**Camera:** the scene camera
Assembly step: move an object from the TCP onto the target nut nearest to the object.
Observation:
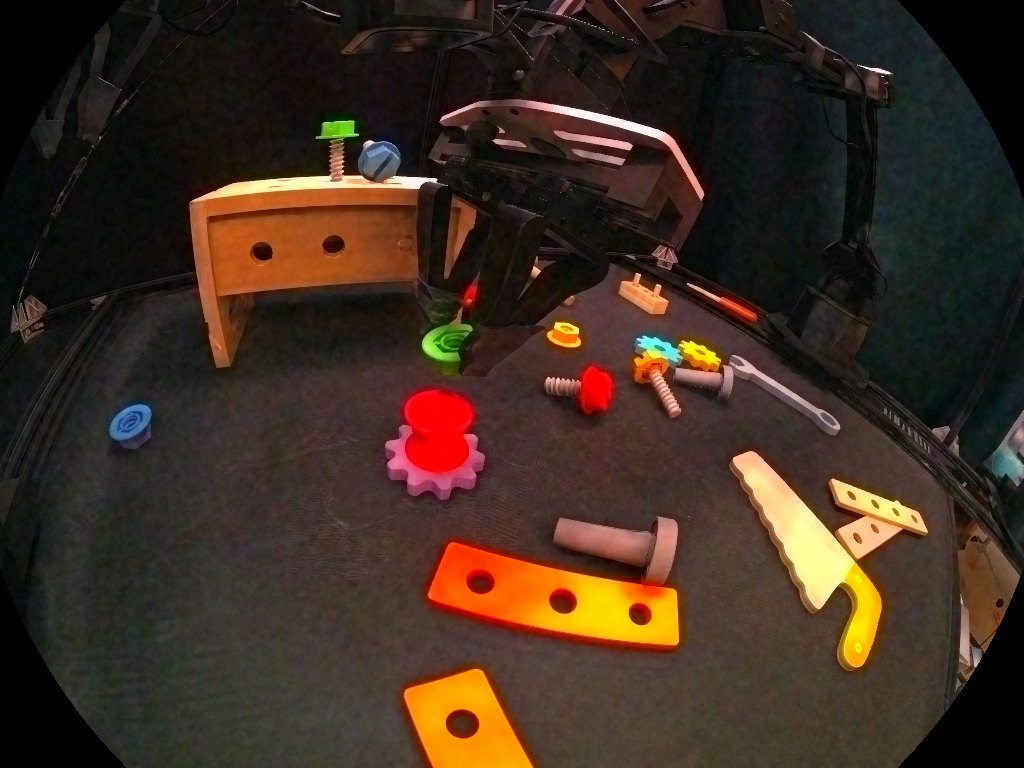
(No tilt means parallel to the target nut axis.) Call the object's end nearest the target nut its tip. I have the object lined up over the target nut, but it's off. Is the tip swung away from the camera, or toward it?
Away from the camera.
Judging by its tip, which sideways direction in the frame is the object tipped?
Right
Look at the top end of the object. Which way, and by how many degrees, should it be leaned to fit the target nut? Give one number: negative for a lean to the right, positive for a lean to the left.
-8°
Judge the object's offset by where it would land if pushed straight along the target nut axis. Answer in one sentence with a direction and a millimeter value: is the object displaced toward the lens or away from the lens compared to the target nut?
It is displaced 20.8 mm away from the lens.
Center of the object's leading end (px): (456, 360)
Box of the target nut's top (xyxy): [404, 389, 473, 433]
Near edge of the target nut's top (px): (436, 433)
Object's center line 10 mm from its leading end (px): (456, 344)
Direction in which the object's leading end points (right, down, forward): [-0.05, 0.78, 0.63]
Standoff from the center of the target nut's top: 16.8 mm
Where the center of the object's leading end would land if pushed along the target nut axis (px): (454, 387)
